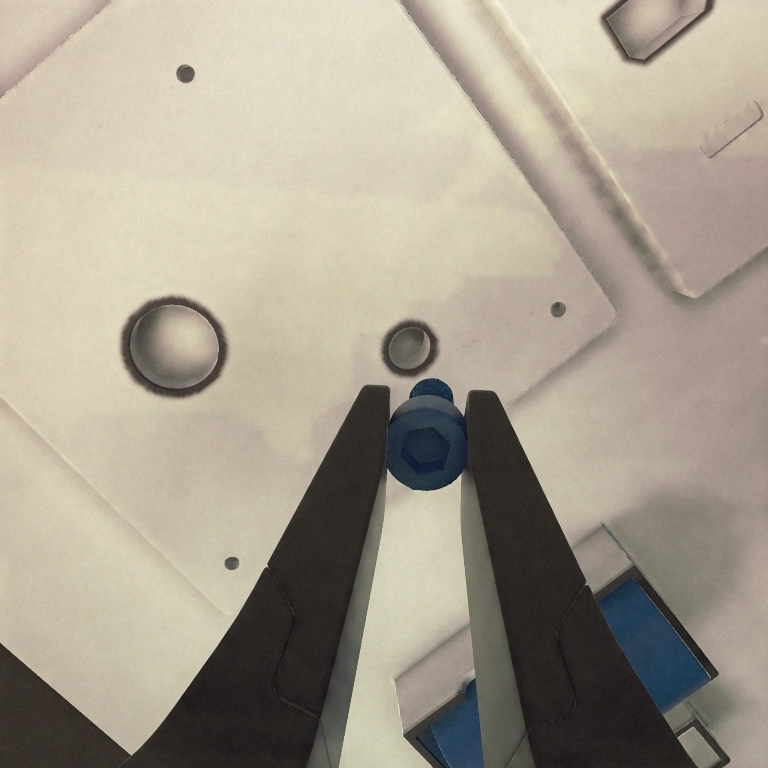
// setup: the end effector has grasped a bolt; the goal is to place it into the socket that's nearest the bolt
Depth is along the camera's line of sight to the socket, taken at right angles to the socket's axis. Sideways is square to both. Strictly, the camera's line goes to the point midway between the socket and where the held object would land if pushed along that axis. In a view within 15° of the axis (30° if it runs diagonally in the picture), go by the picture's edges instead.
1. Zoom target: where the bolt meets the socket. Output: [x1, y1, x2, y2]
[350, 280, 560, 490]
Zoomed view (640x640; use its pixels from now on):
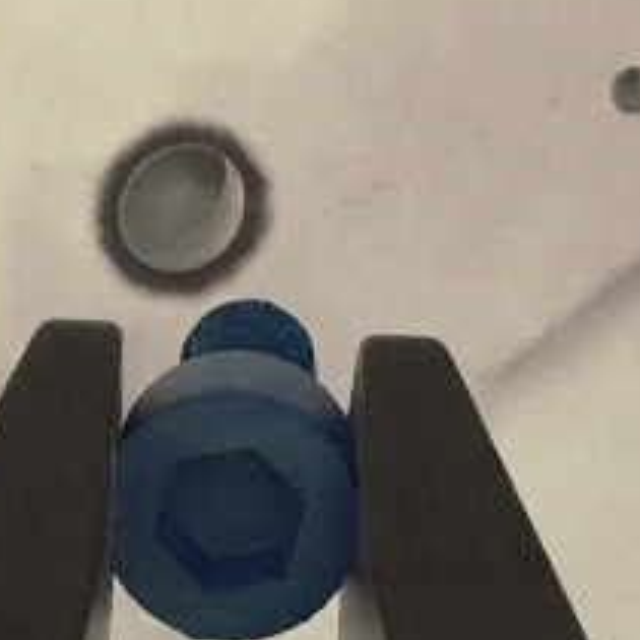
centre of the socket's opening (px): (182, 211)
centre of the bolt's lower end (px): (248, 363)
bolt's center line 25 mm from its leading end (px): (234, 498)
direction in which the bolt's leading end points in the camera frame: [0.08, -0.24, 0.97]
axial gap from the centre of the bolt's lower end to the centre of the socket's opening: 31 mm
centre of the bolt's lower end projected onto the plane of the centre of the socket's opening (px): (177, 232)
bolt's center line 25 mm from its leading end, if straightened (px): (331, 516)
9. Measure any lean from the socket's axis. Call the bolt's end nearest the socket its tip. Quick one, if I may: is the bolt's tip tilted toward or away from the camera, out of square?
Away
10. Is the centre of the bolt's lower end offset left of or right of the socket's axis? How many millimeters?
left, 1 mm
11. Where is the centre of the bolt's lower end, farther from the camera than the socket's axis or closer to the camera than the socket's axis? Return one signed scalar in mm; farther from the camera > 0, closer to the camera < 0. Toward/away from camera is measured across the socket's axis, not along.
1
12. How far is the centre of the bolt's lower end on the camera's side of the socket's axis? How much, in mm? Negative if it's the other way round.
-1
